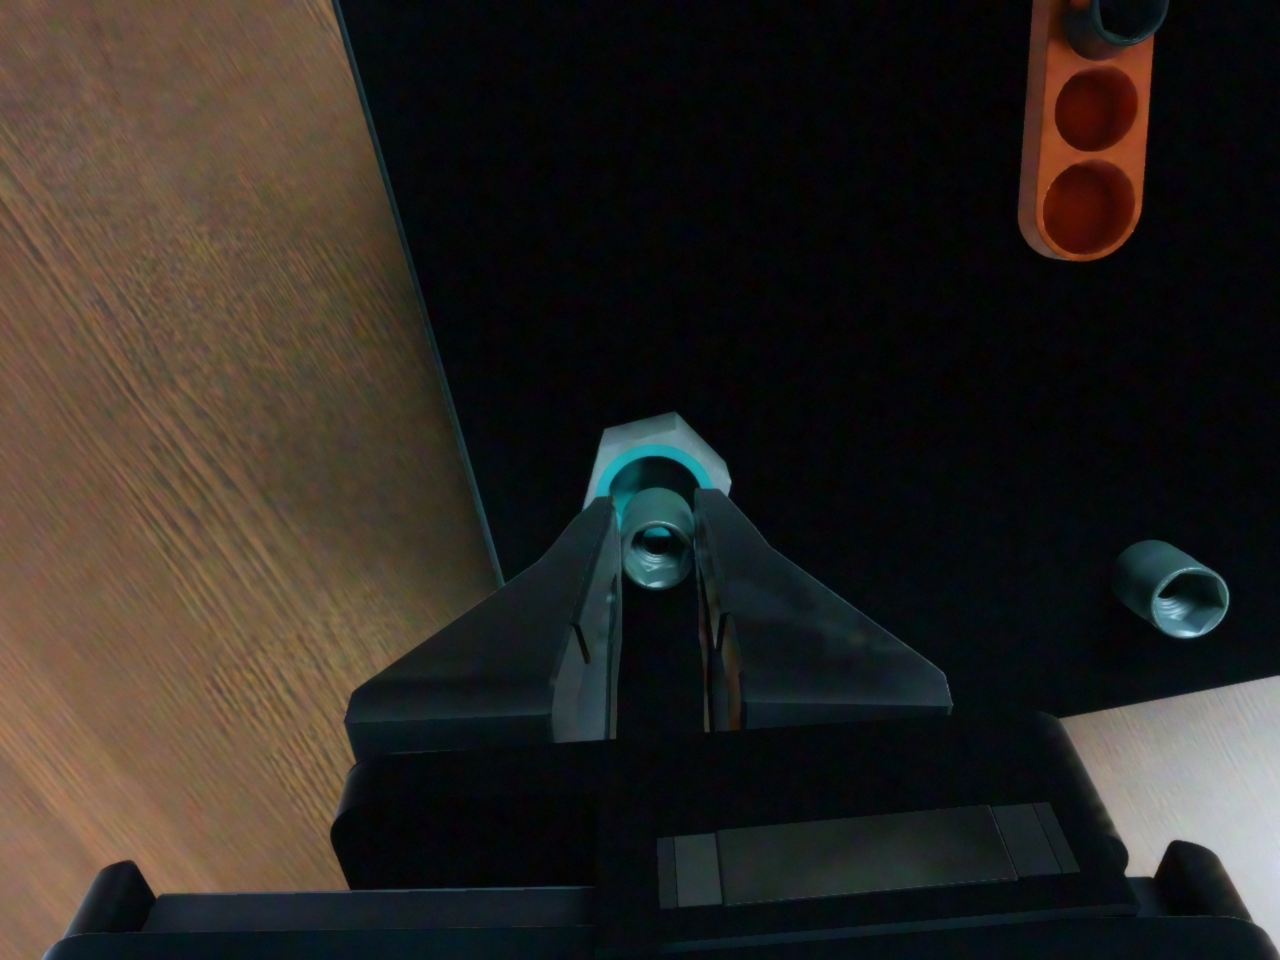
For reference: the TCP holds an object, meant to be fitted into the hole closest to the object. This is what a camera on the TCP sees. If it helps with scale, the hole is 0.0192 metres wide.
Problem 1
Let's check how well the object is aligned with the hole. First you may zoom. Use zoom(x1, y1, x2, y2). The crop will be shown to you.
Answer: zoom(560, 420, 760, 620)
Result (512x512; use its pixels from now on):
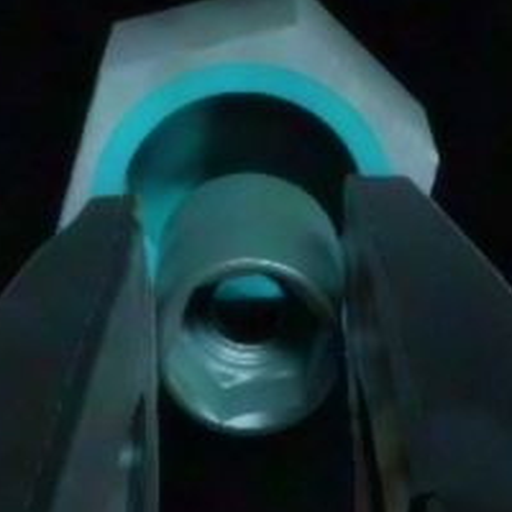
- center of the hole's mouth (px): (242, 212)
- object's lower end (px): (248, 258)
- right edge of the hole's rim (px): (367, 215)
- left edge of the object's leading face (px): (156, 256)
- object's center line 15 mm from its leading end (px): (248, 329)
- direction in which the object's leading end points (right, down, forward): [0.02, -0.29, 0.96]
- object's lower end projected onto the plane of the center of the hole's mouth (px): (248, 253)
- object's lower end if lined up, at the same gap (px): (242, 217)
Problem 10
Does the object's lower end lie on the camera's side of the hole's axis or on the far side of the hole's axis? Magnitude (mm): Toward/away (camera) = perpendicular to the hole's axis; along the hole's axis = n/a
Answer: far side, 3.2 mm
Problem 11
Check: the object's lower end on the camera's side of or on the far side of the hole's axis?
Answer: far side
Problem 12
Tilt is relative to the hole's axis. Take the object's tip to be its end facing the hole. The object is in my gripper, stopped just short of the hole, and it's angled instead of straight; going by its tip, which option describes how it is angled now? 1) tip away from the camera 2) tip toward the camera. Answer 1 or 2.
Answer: 2
